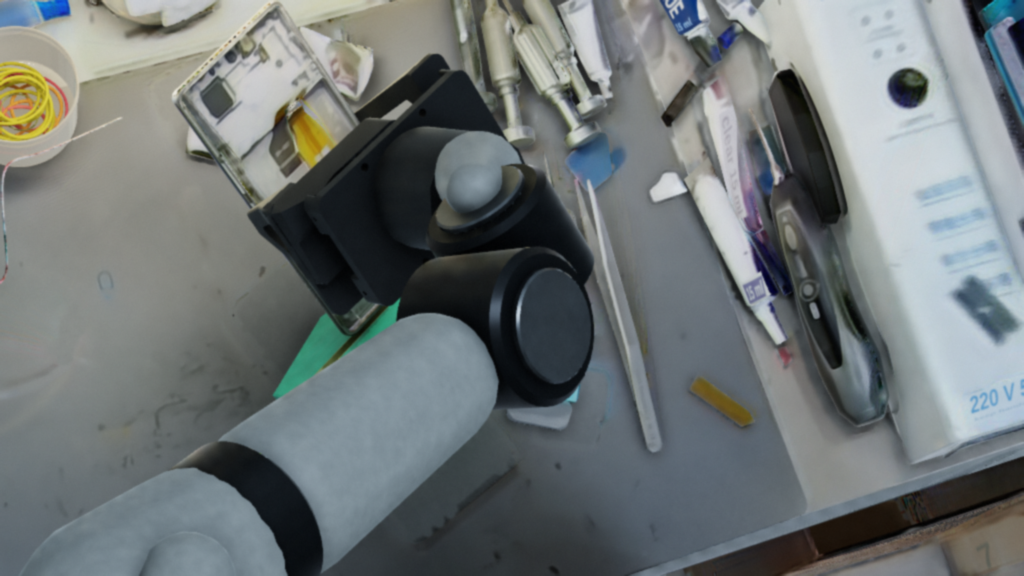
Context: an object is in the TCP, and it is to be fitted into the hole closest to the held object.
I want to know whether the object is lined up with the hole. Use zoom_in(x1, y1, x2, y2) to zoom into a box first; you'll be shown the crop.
zoom_in(30, 0, 550, 520)
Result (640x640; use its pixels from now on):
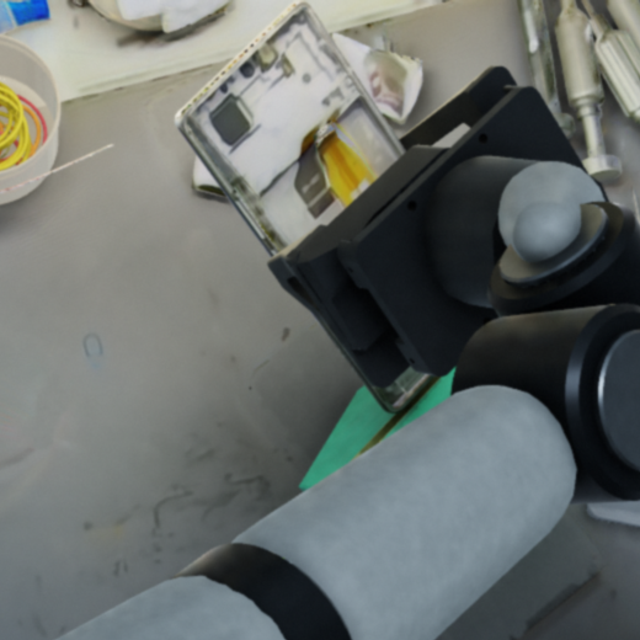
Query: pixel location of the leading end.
(448, 359)
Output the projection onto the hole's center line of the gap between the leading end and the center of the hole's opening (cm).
0.3
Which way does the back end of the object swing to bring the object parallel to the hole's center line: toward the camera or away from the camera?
away
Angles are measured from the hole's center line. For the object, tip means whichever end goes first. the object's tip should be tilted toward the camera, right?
yes
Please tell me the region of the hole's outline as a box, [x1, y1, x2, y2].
[352, 336, 477, 463]
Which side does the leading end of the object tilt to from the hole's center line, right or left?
left
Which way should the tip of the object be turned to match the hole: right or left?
Right
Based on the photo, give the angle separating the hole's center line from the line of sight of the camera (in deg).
71
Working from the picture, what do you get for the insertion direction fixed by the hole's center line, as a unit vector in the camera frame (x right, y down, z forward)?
[0.61, 0.71, 0.35]
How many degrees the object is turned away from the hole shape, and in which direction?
5° counterclockwise
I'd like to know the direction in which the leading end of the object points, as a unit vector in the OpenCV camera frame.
[0.49, 0.73, 0.47]
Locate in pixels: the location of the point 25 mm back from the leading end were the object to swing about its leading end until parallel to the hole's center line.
(411, 316)
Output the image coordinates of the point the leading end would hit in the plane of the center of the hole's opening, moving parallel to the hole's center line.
(452, 364)
